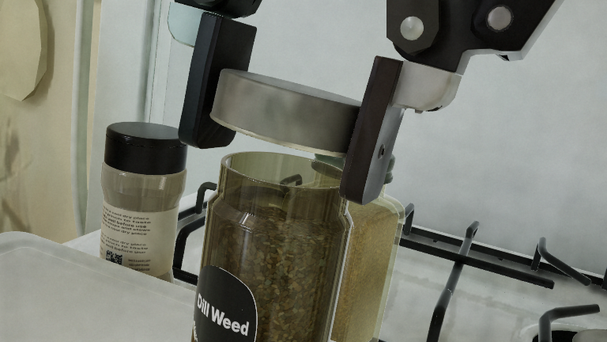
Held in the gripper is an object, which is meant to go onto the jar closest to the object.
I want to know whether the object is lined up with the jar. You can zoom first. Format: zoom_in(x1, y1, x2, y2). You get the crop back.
zoom_in(160, 50, 440, 330)
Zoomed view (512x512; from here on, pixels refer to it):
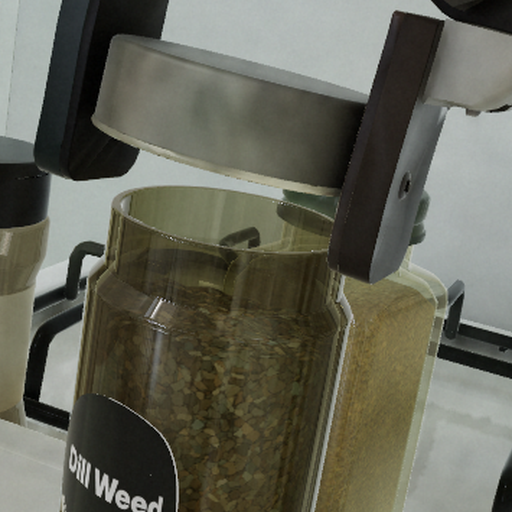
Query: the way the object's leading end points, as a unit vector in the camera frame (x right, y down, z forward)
[-0.25, 0.95, 0.19]
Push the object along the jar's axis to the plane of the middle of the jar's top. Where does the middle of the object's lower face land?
(225,221)
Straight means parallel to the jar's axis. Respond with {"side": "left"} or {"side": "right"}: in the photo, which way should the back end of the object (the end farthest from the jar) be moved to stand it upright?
{"side": "left"}
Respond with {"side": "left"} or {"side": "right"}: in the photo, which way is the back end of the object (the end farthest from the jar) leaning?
{"side": "right"}
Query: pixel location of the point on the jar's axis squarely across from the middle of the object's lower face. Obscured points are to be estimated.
(243,151)
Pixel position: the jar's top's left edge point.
(111,197)
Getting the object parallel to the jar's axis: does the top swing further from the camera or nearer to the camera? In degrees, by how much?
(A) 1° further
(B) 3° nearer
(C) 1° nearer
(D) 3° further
B
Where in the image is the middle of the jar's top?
(232,216)
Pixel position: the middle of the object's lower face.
(235,155)
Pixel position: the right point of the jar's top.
(353,235)
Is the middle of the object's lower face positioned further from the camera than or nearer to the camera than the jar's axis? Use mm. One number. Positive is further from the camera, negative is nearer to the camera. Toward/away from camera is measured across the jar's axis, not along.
-4.1
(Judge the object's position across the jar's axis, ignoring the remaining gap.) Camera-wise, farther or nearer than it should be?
Nearer
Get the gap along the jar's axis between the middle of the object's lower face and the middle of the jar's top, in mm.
10.7 mm
